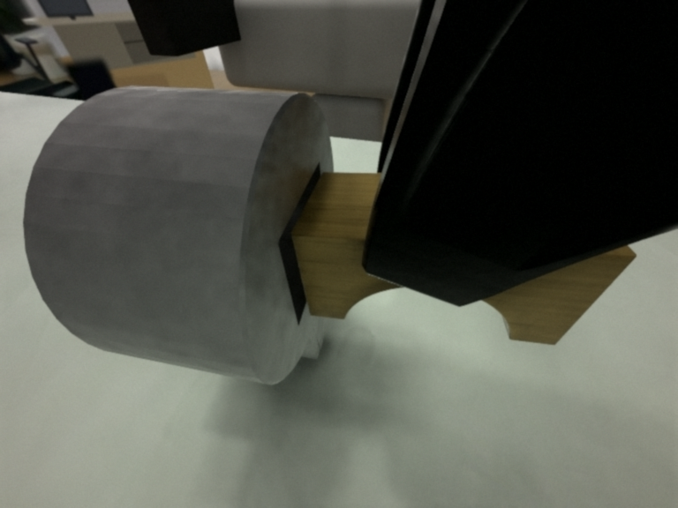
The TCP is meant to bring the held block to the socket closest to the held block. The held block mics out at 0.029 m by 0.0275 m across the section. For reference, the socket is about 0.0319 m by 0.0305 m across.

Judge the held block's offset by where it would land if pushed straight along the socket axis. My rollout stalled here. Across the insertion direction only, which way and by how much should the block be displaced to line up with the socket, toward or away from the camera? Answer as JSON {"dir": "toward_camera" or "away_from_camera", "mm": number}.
{"dir": "toward_camera", "mm": 2.8}
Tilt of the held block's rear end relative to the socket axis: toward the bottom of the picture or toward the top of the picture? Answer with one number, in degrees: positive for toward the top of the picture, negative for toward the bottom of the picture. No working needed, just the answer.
3
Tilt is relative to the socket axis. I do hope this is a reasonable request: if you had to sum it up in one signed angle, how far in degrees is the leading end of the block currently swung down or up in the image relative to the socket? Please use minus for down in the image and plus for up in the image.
-3°
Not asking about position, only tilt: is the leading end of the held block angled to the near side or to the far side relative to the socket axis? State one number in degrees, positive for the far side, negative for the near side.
2
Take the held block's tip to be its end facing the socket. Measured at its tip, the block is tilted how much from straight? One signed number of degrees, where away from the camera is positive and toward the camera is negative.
+2°
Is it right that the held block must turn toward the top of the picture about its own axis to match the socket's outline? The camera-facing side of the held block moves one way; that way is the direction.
No
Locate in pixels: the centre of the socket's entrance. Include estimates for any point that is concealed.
(309, 243)
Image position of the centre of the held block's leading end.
(316, 242)
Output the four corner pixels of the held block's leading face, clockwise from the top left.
(323, 171), (331, 246), (309, 316), (290, 234)
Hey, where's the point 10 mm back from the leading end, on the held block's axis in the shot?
(353, 244)
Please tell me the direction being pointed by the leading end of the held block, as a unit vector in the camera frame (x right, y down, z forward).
[-0.98, -0.08, 0.18]
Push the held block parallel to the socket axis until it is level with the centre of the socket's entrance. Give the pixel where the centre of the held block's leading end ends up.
(311, 241)
